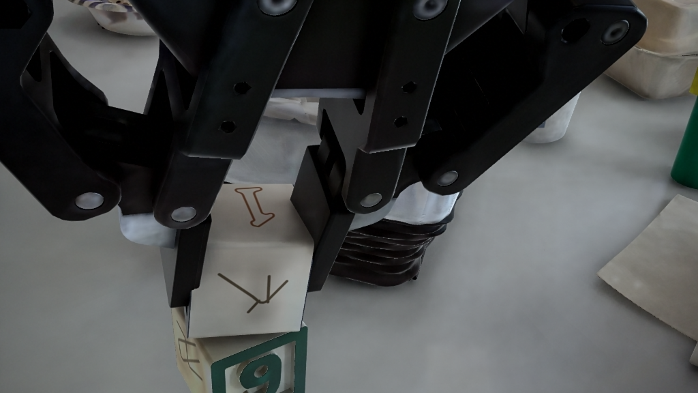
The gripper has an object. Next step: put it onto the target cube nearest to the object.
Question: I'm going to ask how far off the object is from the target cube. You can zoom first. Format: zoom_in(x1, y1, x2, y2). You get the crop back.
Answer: zoom_in(150, 173, 370, 393)
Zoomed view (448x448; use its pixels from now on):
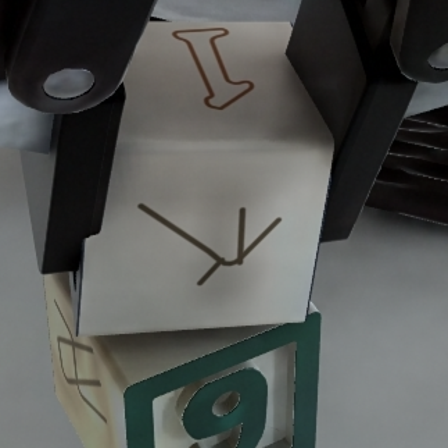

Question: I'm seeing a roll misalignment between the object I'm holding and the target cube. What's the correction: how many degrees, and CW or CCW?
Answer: 18° CCW

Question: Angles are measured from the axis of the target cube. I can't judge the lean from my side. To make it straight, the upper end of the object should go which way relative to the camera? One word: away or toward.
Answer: toward

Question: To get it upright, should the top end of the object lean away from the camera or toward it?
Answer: toward

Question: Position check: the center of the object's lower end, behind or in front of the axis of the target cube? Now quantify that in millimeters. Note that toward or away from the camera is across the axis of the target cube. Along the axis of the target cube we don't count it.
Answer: 0.1 mm behind

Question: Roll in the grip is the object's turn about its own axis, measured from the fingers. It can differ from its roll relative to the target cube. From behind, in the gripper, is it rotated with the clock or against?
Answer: with

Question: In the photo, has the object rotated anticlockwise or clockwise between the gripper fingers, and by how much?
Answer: It has rotated 6° clockwise between the fingers.

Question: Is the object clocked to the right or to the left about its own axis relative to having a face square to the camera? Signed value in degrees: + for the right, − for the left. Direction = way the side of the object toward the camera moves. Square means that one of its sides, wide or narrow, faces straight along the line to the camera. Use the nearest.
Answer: 10

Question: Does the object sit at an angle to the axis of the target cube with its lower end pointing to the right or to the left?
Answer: Left

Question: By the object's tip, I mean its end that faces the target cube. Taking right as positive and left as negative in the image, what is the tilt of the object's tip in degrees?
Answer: -6°

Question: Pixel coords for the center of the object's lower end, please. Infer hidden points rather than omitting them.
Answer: [178, 259]

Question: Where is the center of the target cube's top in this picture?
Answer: [178, 279]

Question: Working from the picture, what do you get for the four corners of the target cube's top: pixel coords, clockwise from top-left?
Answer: [39, 251], [225, 188], [323, 308], [123, 388]

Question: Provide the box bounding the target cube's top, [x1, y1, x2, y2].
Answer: [39, 188, 323, 388]

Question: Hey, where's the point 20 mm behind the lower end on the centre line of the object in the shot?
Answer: [189, 142]

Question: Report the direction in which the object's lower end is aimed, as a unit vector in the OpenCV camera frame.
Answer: [-0.15, 0.86, 0.49]

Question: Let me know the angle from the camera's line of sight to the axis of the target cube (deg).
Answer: 48

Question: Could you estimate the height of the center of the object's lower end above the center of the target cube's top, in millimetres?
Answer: 3.6

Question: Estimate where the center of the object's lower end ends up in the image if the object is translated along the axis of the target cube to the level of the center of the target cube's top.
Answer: [179, 279]
